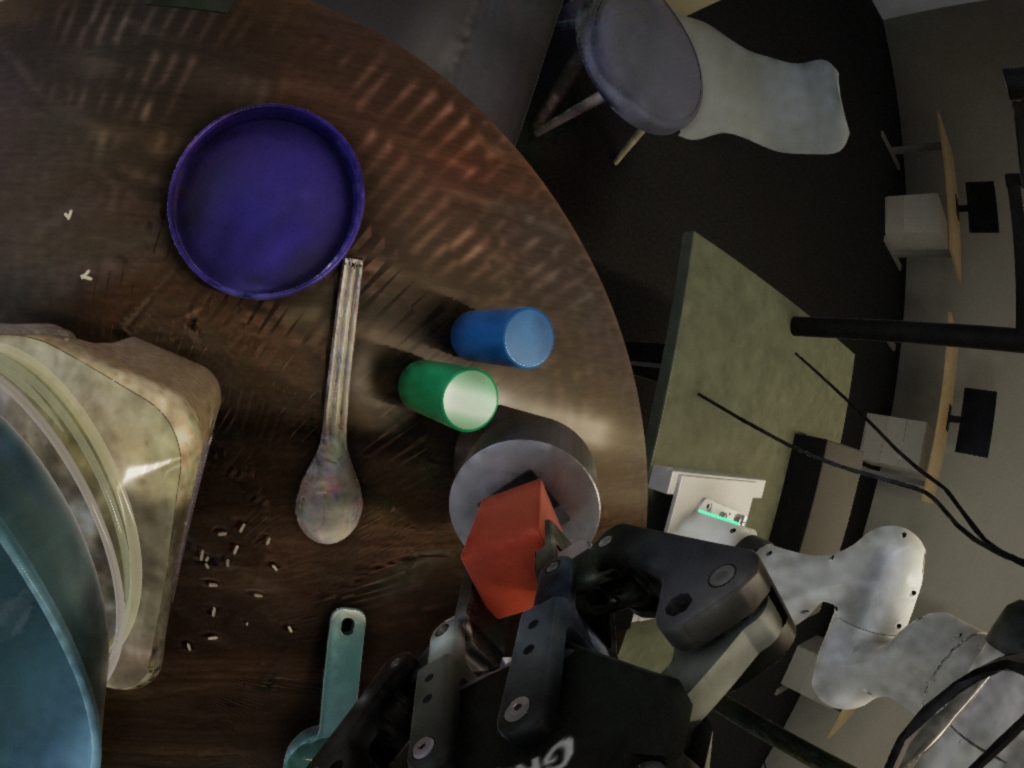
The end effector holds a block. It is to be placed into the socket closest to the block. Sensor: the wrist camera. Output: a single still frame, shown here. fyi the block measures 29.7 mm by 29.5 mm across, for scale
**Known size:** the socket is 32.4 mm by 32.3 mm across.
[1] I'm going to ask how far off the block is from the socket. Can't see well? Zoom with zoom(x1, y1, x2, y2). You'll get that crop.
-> zoom(420, 460, 640, 680)
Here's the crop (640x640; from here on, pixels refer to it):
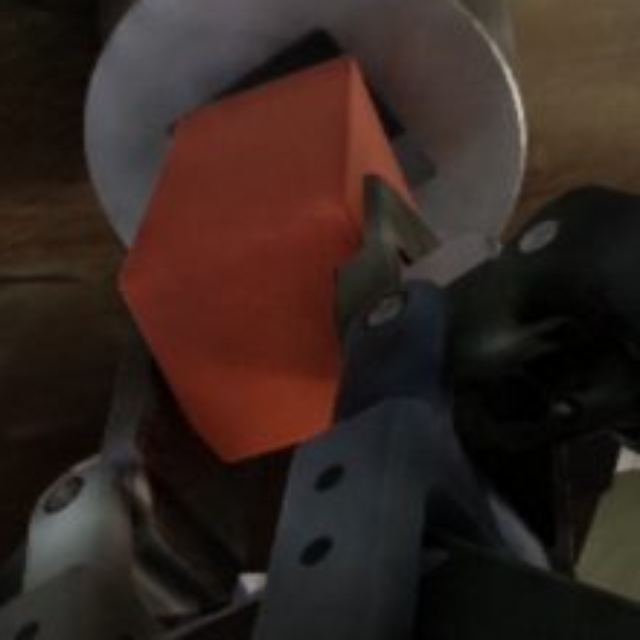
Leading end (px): x=298, y=163
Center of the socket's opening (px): x=301, y=152
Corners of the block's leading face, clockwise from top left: x=177, y=112, x=351, y=49, x=418, y=211, x=248, y=269
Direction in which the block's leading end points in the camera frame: [0.07, -0.11, 0.99]
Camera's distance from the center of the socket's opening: 23.1 cm
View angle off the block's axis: 22°
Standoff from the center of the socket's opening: 4.2 mm
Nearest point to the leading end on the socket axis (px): x=299, y=163
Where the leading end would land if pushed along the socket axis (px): x=301, y=151

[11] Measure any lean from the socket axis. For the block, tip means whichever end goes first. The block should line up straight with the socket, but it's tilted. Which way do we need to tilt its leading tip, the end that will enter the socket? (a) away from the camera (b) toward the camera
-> b

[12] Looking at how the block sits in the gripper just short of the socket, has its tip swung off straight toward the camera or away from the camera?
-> Its tip has swung 6° away from the camera.

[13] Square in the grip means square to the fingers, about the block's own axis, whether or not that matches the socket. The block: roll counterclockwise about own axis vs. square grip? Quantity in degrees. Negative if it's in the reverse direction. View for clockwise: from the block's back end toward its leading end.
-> -14

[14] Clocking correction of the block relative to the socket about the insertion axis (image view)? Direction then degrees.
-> CCW 15 deg

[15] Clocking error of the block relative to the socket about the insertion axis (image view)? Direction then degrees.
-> CW 15 deg

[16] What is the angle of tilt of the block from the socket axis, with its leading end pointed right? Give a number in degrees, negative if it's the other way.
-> -1
